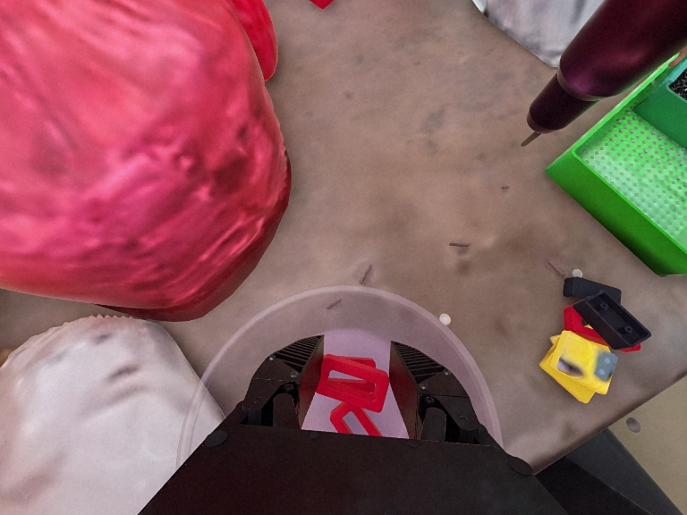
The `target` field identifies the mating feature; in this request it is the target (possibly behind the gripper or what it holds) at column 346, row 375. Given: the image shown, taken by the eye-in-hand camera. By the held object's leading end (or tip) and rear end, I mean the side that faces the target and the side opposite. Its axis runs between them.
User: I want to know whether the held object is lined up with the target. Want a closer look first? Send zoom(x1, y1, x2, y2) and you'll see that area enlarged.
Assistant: zoom(270, 290, 410, 430)
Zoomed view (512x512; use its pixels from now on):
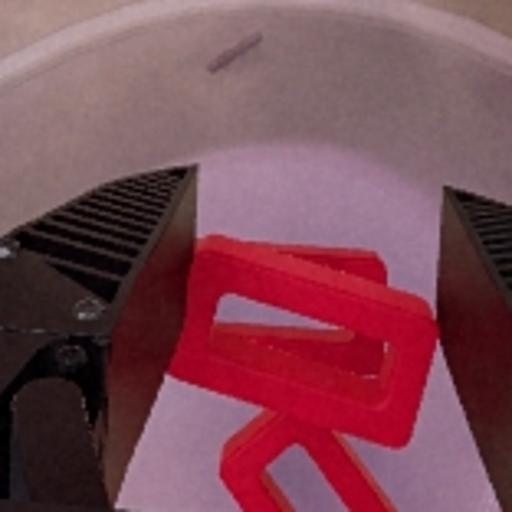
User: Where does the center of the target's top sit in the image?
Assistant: (279, 311)
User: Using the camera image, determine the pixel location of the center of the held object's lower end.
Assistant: (301, 324)
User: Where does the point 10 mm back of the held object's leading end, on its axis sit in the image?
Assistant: (301, 347)
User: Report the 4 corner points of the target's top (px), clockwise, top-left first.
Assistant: (176, 243), (389, 258), (384, 380), (166, 364)
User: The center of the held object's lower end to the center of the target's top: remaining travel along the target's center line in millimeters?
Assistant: Can't tell exactly when looking along the axis: roughly 10 to 32 mm. A side view would help.
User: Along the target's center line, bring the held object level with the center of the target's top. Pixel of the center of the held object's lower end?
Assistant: (297, 295)
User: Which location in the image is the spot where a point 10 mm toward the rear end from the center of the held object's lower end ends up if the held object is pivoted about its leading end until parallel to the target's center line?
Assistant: (303, 340)
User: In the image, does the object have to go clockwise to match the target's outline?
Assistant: No.
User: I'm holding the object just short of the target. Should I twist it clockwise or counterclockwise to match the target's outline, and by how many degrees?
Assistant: Counterclockwise, 13 degrees.
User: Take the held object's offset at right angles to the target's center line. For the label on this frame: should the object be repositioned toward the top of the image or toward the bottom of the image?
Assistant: Bottom
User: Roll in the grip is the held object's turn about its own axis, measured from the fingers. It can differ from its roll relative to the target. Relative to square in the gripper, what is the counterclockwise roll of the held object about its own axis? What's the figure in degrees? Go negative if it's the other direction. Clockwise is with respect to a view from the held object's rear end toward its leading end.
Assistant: -12
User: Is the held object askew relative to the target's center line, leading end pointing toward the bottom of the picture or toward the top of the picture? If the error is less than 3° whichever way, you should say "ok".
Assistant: up
